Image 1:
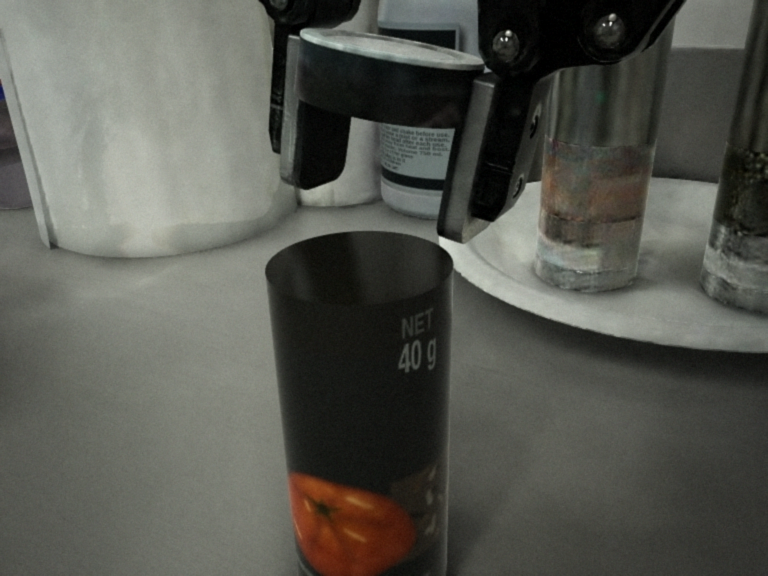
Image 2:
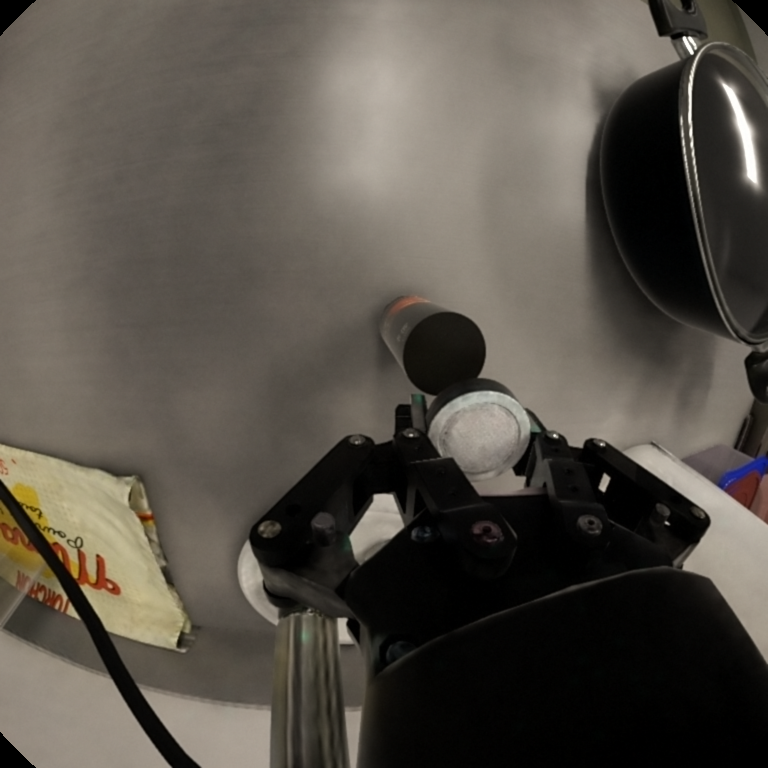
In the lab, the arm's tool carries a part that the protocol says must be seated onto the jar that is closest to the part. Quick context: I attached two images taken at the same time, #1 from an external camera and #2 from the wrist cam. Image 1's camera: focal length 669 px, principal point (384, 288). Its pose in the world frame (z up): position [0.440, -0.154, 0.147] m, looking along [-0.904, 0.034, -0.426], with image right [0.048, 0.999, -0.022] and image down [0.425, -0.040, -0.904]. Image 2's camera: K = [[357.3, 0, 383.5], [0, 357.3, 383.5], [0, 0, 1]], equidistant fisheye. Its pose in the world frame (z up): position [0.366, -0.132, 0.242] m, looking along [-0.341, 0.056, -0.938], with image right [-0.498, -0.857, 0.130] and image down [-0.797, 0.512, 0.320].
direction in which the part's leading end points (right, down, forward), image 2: [0.03, -0.40, 0.92]
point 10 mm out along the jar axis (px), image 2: (452, 361)
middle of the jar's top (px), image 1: (359, 263)
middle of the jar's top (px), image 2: (445, 355)
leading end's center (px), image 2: (473, 424)
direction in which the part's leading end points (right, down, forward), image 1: [-0.16, 0.89, 0.42]
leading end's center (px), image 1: (384, 105)
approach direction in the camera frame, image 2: [-0.13, -0.32, 0.94]
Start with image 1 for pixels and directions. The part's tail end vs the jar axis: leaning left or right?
right
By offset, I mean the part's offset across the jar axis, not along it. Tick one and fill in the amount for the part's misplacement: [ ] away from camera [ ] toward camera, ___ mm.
Away from camera, 20.5 mm
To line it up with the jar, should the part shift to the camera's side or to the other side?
the camera's side
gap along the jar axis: 29.4 mm
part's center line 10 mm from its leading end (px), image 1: (391, 58)
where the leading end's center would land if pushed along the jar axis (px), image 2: (452, 398)
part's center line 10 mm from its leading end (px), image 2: (478, 437)
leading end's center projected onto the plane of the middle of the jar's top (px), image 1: (386, 229)
